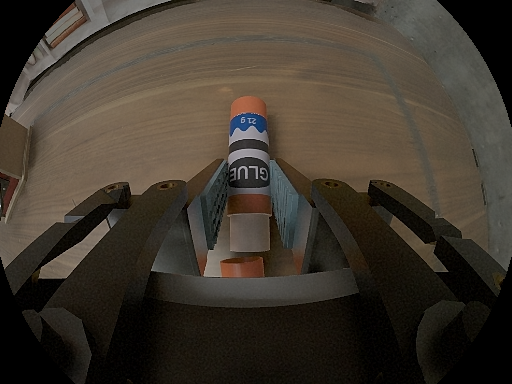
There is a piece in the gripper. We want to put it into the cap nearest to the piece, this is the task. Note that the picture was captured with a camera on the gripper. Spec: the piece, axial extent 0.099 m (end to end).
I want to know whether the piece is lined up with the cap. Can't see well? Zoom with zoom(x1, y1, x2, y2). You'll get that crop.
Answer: zoom(140, 100, 340, 300)
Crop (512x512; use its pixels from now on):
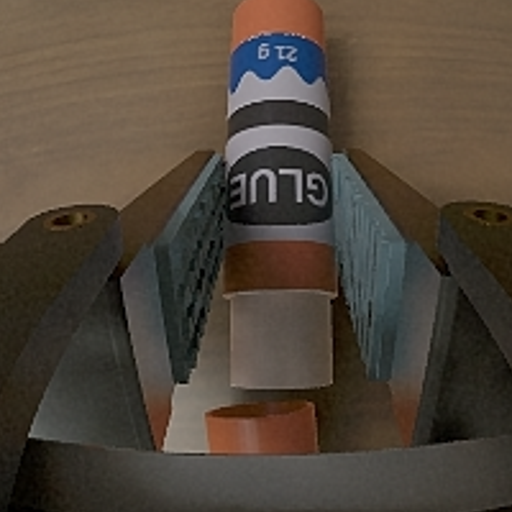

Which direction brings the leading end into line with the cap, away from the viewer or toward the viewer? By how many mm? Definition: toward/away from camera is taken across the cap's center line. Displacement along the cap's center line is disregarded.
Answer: Can't tell exactly from this view: probably between 8.0 mm toward and 10.0 mm away. I'd look again from closer, or from another side.

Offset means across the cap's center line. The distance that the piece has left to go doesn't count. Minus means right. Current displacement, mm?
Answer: -5.8 mm

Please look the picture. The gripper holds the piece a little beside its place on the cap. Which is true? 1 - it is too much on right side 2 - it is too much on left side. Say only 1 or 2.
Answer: 1

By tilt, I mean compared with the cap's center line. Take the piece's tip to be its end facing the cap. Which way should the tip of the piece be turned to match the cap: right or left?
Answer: Right

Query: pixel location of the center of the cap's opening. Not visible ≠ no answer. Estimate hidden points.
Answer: (259, 409)

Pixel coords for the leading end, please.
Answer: (281, 384)

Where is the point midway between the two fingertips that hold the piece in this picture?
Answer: (279, 198)

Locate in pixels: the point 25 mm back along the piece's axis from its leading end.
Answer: (280, 275)

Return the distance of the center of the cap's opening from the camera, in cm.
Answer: 11.3 cm

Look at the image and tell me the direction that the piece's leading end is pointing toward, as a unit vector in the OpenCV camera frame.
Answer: [0.02, 0.97, -0.23]

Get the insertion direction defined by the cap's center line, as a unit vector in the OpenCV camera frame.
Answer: [0.10, 0.97, -0.22]

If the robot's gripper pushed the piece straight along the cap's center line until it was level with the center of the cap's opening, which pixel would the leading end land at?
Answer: (284, 410)
